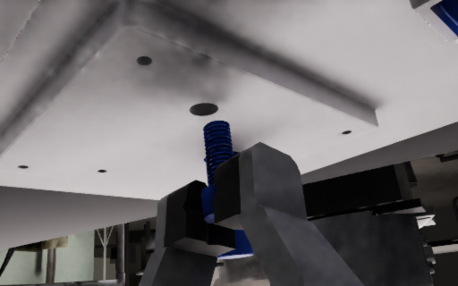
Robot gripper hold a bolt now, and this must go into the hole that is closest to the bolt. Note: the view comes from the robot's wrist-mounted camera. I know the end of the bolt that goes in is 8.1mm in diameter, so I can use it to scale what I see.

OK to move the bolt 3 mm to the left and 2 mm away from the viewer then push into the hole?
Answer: No. Tilt the bolt's rear end 5.3° away from the viewer, pivoting on its leading end. Then make that move, and push it straight in.
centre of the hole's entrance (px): (203, 109)
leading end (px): (216, 126)
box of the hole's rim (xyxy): [189, 103, 218, 116]
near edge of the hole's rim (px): (203, 103)
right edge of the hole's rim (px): (218, 108)
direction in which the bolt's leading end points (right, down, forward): [-0.12, -0.89, 0.44]
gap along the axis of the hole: 7 mm
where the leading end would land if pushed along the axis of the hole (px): (214, 106)
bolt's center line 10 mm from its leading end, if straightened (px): (219, 157)
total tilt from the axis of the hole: 5.5°
